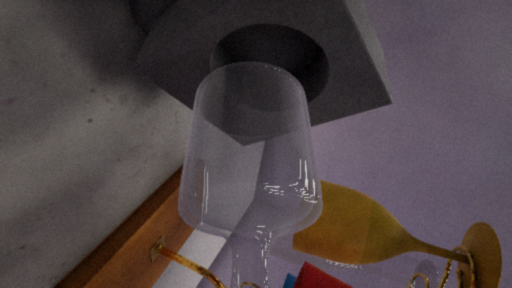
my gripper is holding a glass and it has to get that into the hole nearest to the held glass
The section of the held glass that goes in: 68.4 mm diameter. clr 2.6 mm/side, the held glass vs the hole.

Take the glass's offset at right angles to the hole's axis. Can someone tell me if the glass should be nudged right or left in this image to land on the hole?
It should be nudged right.
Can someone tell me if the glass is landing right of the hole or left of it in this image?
It's landing left of it.
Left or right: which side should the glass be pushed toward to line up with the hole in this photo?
right
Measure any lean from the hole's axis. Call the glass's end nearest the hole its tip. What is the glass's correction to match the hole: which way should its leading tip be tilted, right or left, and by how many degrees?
Right, 6 degrees
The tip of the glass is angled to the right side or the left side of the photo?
It is angled to the left side.
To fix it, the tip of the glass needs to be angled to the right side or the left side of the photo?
It needs to be angled to the right side.
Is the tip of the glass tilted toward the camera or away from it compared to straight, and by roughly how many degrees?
Away from the camera, 6°
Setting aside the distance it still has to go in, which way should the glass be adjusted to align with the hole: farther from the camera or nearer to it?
Nearer
